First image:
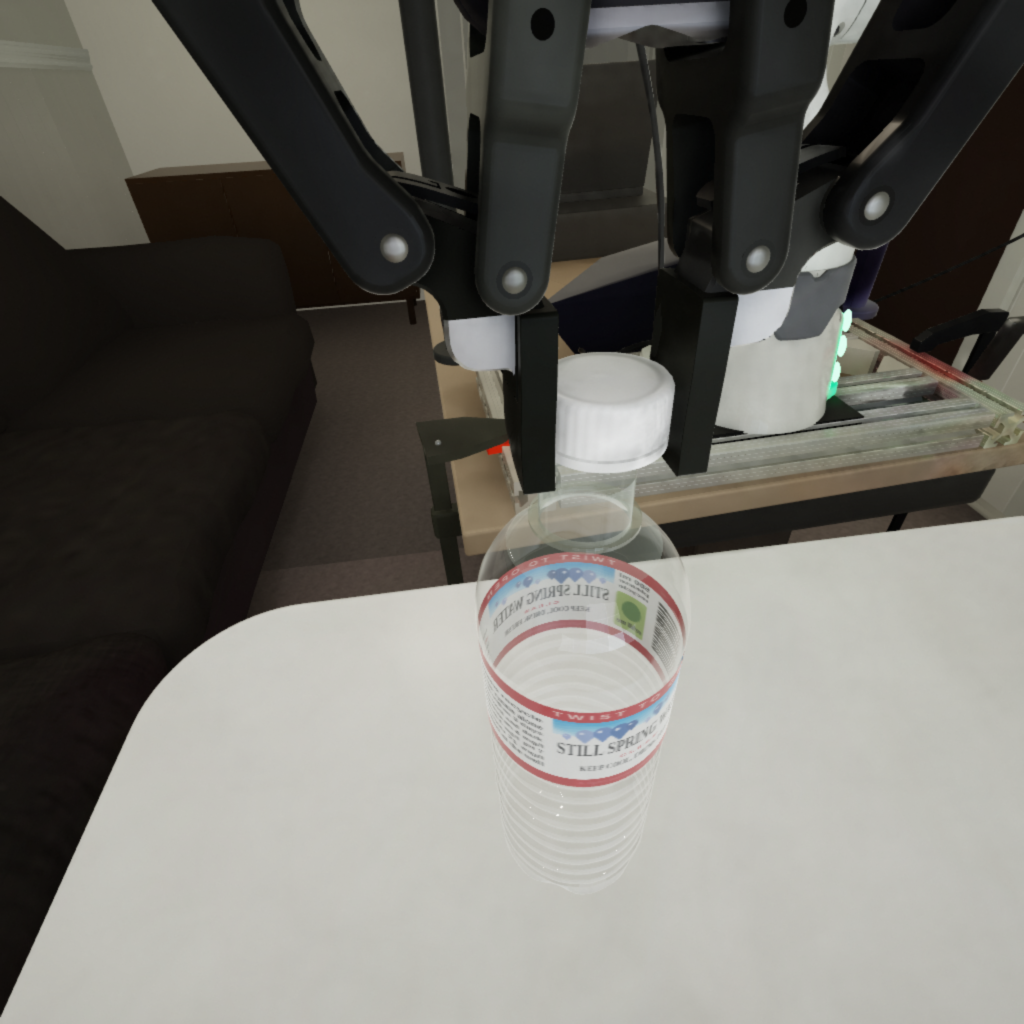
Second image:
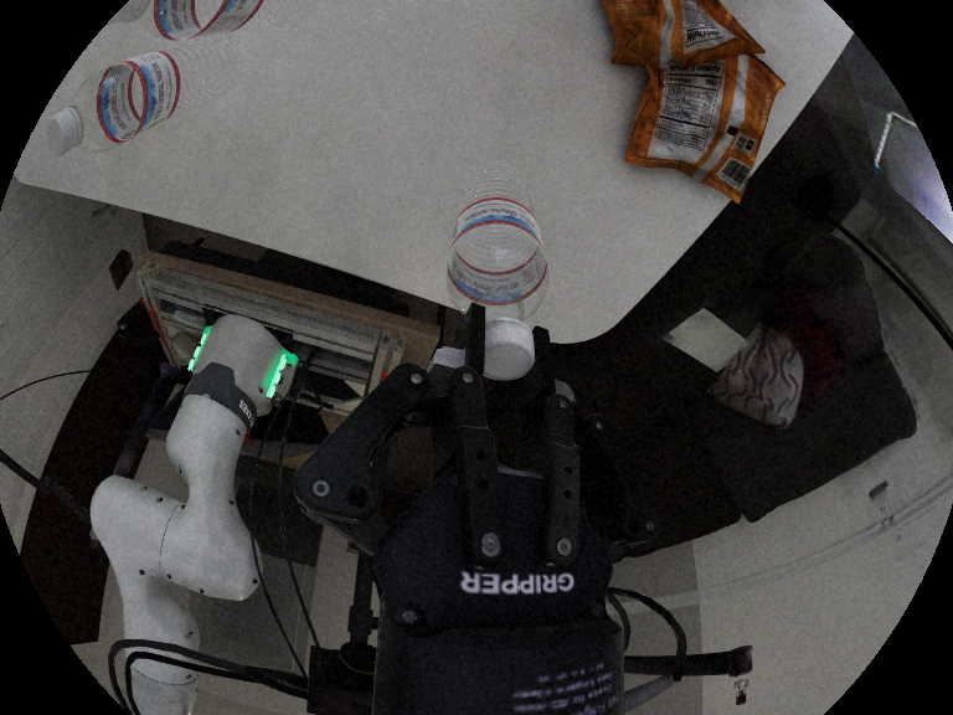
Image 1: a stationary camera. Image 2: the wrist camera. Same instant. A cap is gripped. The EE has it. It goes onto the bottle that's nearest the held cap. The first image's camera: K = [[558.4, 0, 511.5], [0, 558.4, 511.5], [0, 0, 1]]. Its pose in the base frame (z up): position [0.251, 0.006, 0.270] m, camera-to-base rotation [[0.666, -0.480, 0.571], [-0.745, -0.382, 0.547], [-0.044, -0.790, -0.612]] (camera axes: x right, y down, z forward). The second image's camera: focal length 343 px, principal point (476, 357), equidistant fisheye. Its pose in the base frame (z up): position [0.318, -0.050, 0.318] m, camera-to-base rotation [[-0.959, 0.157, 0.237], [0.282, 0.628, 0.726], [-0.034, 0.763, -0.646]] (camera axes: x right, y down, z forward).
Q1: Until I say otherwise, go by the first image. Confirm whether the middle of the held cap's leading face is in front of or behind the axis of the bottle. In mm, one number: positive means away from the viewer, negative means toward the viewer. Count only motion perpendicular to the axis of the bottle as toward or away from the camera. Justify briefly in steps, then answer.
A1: The first image: leading end at (601, 437), bottle at (584, 512)
The second image: leading end at (502, 339), bottle at (497, 312)
Let g be the gap along the axis, d the offset away from the first image's camera, and s the offset to the right in the first image
s ≈ 3.1 mm
In the first image it looks 16.7 mm out along the axis: 0.79 g + 0.61 d - 0.01 s = 16.7
In the second image it looks 2.4 mm across the axis (right is positive): -0.68 d - 0.73 s = 2.4
Solving: g = 26.5 mm, d = -6.9 mm
Answer: -6.9

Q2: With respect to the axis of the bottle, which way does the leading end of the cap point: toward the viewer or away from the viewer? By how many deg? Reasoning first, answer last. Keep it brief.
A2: Leading end at (601, 437)
10 mm back along its center line: (604, 396)
If it were straight, that would be at (604, 396)
The difference has a component of 0.2 px toward the viewer
At about 2.13 px/mm, that's 0.2 / 2.13 = 0.1 mm
Its back end leans asin(0.1 / 10) = 1° that way, so its leading end points away from the viewer
Answer: Away, 1°

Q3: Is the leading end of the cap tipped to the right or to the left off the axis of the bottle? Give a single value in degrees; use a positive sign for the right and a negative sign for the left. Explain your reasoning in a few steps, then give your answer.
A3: Leading end at (601, 437)
10 mm back along its center line: (604, 396)
If it were straight, that would be at (604, 396)
The difference has a component of 0.4 px to the right
At about 4.8 px/mm, that's 0.4 / 4.8 = 0.1 mm
Its back end leans asin(0.1 / 10) = 1° that way, so its leading end points to the left
Answer: -1
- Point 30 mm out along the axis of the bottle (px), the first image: (589, 408)
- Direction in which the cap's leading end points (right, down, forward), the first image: [0.04, 0.78, 0.62]
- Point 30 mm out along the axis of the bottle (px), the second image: (498, 354)
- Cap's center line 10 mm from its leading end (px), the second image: (503, 354)
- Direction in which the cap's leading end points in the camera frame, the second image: [0.04, -0.75, 0.66]
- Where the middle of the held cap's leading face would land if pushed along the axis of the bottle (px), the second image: (501, 302)
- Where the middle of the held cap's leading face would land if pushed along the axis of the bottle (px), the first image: (596, 529)

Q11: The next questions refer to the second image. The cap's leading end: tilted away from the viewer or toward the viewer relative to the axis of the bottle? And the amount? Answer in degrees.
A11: Away, 1°
